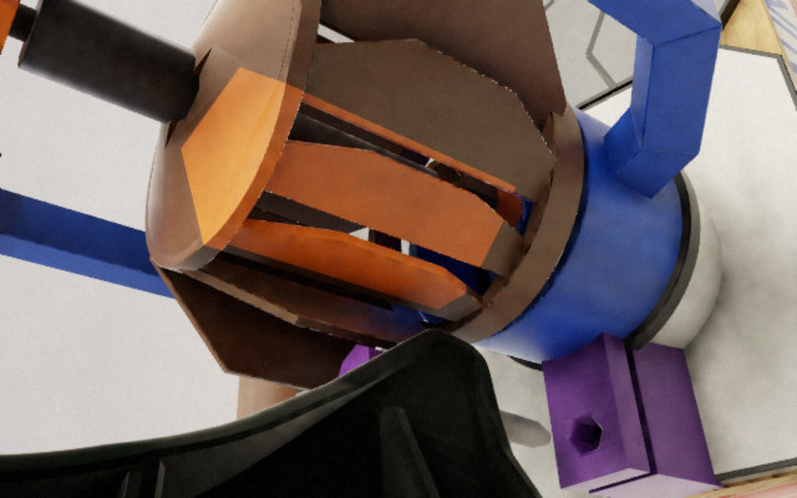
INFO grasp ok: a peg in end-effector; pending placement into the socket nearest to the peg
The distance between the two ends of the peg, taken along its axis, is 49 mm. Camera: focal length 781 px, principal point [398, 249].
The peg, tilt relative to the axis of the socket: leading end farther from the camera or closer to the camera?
closer
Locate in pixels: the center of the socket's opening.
[585, 434]
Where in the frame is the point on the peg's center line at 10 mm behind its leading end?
[511, 427]
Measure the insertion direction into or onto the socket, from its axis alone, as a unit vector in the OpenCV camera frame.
[0.80, 0.28, 0.53]
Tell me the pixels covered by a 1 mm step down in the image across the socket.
4.5
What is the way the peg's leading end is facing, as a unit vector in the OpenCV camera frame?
[0.85, 0.33, 0.40]
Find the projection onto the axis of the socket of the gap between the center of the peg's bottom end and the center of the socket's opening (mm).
11
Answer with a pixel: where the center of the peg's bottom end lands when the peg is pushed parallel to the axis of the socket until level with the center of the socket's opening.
[581, 446]
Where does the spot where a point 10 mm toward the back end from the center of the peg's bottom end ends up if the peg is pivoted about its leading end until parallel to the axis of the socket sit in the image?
[514, 431]
